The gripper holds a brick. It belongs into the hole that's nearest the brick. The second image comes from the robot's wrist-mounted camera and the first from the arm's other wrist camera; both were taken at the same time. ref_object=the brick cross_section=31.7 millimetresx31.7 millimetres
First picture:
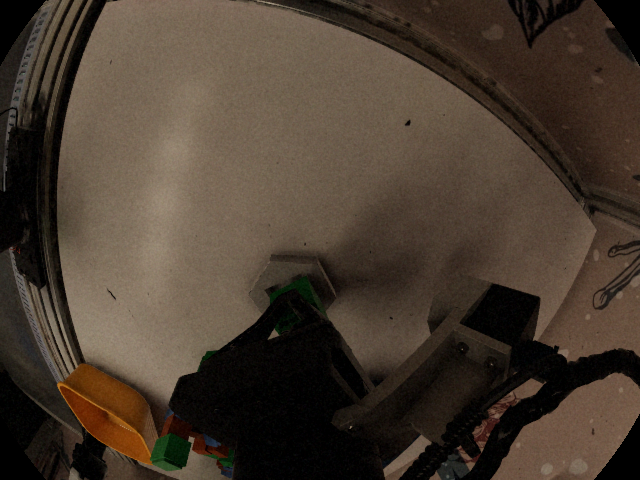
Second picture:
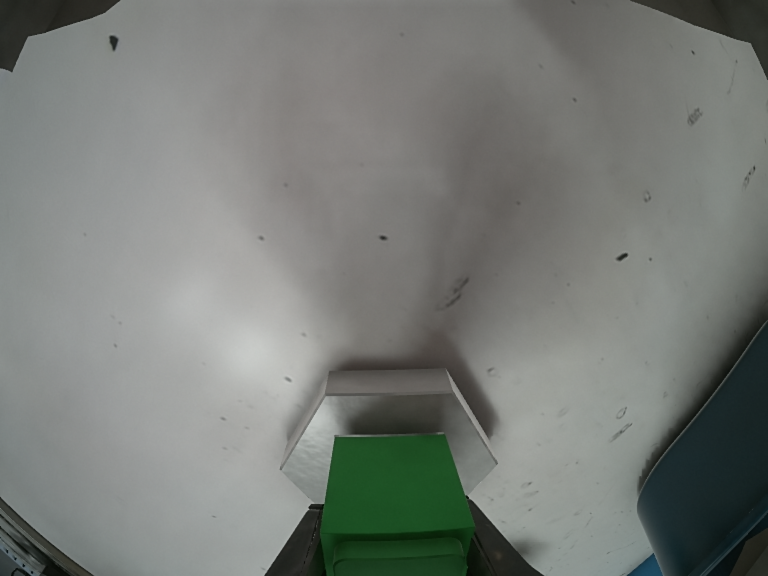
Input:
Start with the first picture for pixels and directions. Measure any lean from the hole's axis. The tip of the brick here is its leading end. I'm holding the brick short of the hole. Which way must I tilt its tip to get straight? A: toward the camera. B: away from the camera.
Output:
A
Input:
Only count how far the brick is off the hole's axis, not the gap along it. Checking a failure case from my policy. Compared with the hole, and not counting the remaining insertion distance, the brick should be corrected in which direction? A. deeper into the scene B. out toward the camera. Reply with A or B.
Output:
A
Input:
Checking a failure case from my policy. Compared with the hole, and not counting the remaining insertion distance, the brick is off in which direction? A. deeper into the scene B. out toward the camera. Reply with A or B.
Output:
B
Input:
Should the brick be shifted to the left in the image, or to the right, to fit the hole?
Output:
It should be shifted to the left.
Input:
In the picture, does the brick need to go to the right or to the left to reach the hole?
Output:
It needs to go to the left.
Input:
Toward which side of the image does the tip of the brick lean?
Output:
Left
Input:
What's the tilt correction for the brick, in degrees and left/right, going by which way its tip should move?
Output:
7° right
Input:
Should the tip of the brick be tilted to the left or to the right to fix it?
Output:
The tip should be tilted to the right.
